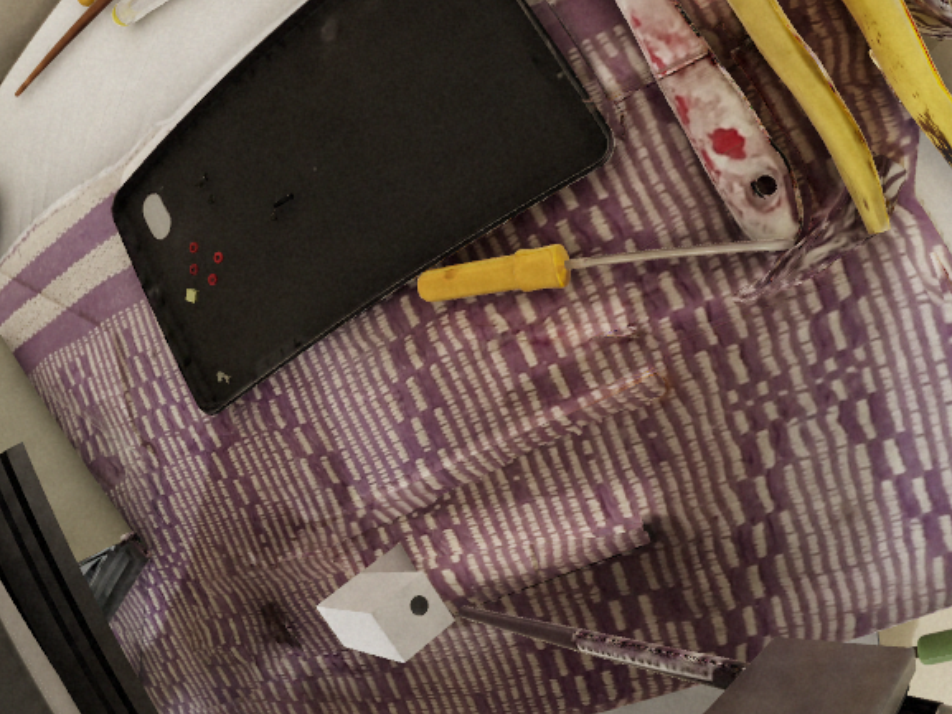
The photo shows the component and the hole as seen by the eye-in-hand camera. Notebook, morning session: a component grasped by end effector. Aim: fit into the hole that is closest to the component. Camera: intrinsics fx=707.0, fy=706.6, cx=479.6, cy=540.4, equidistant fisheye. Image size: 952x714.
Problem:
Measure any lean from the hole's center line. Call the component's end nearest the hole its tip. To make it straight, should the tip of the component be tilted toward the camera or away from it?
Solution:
The tip should be tilted 4° away from the camera.
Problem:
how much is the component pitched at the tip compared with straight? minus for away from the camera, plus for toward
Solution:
+4°
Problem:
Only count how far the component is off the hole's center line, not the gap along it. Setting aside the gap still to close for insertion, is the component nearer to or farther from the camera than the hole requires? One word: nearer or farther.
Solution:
farther
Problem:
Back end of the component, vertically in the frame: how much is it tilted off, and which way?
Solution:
5°, down
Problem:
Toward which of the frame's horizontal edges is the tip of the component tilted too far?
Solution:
Toward the top edge
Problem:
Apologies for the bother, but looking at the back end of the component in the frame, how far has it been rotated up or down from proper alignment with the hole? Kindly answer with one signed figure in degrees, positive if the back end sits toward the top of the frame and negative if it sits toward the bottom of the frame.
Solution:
-5°
